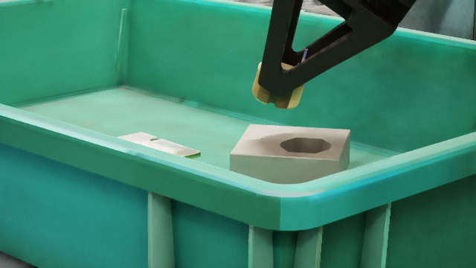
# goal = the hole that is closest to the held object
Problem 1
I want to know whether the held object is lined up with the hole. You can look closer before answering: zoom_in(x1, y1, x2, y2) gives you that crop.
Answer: zoom_in(190, 10, 370, 190)
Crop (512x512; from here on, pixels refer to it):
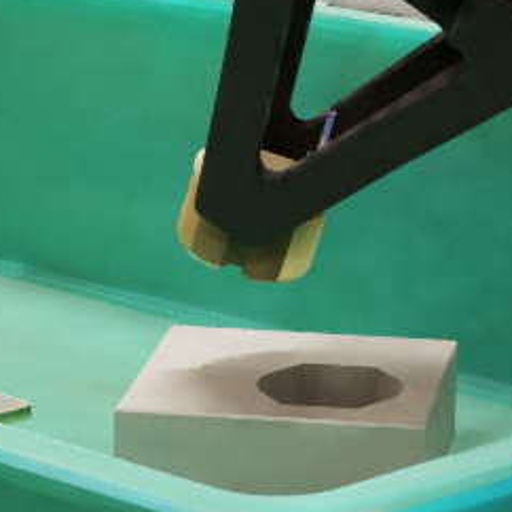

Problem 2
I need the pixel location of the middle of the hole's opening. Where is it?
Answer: (330, 385)

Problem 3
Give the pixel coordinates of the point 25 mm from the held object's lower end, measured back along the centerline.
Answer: (276, 140)

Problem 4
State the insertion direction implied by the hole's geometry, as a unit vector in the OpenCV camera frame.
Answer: [-0.01, 0.96, 0.26]

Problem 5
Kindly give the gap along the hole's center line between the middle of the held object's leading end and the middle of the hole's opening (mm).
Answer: 23.7 mm

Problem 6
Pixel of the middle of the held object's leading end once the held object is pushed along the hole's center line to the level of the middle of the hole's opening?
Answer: (237, 377)

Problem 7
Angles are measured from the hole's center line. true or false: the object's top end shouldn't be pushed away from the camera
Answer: false

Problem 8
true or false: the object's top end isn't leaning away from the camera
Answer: true

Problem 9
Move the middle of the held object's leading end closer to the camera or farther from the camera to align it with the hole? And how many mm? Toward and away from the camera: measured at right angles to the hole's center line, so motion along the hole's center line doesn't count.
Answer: Closer, 4.1 mm

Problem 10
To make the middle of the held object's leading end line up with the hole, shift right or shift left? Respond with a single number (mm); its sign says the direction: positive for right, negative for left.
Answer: +17.9

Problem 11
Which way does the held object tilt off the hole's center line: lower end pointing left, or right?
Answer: Left

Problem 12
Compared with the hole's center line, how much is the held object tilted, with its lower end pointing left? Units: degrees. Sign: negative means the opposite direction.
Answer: +16
